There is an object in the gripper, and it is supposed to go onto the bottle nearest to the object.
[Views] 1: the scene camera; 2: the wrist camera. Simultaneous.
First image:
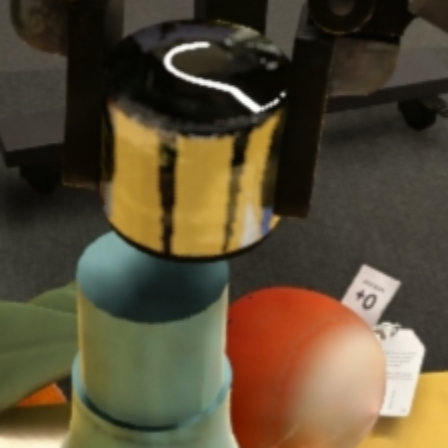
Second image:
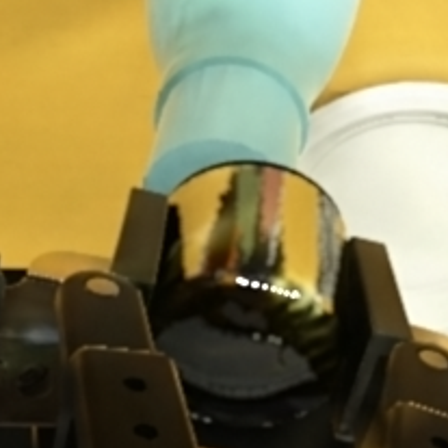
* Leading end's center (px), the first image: (191, 205)
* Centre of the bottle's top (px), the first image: (152, 271)
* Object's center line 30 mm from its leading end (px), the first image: (196, 84)
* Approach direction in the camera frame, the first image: [-0.01, 0.70, 0.72]
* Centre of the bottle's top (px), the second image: (217, 205)
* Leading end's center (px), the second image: (251, 235)
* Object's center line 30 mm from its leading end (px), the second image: (240, 344)
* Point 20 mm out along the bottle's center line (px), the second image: (207, 267)
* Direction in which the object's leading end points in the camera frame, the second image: [0.05, -0.66, 0.75]
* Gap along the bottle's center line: 14.2 mm
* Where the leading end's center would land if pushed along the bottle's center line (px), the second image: (256, 192)
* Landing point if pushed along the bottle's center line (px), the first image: (189, 257)
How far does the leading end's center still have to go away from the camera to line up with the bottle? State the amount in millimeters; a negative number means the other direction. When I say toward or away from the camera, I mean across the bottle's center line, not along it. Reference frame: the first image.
-4.6
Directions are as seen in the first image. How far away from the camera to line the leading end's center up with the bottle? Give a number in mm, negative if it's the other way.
-4.6
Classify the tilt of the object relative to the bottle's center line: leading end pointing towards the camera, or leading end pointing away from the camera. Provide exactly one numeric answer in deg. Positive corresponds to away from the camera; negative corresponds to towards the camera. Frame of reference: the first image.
-0.2
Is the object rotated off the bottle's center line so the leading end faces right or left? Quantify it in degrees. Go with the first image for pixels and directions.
0.0°
